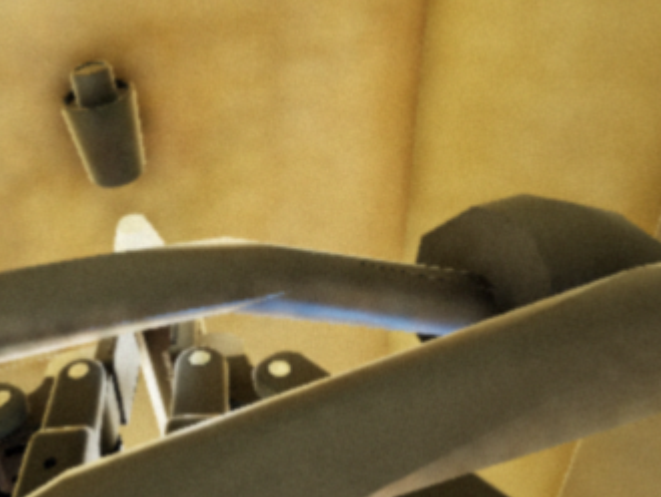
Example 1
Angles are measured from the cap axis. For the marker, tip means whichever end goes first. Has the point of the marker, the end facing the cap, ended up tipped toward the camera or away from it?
Toward the camera
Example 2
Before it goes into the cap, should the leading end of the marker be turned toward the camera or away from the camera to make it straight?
away
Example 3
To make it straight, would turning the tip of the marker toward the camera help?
No
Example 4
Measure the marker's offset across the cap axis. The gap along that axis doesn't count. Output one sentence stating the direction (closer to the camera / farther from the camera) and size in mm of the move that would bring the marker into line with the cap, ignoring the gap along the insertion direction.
Move it 8.6 mm farther from the camera.
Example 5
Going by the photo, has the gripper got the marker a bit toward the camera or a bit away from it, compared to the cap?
A bit toward the camera, 8.6 mm.
